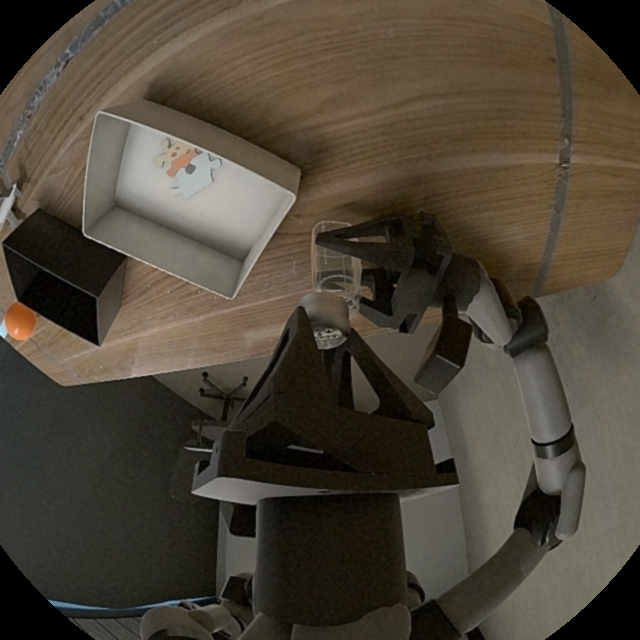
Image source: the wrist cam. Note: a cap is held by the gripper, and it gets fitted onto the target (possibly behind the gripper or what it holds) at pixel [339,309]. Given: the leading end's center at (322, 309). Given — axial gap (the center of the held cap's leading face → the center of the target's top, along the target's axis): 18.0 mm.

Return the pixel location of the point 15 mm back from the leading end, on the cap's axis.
(321, 329)
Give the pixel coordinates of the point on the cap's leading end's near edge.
(320, 291)
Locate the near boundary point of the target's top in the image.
(338, 294)
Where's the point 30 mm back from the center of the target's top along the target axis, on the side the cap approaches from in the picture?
(341, 342)
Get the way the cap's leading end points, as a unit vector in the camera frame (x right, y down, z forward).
[0.04, -0.79, 0.62]
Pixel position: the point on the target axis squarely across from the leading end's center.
(340, 328)
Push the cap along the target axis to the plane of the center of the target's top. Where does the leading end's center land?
(322, 290)
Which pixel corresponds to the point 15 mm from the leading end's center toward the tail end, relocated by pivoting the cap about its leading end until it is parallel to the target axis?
(322, 328)
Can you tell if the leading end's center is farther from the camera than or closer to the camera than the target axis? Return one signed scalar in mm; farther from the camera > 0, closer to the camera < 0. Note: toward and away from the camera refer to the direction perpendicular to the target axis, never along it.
-19.4
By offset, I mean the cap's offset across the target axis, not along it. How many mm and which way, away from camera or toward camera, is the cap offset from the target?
19.4 mm toward the camera.
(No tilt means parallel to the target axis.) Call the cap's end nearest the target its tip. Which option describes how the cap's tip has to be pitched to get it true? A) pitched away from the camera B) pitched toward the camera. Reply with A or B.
A
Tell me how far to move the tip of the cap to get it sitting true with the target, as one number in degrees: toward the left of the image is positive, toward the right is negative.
3°
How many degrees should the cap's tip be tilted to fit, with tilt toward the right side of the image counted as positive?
-3°
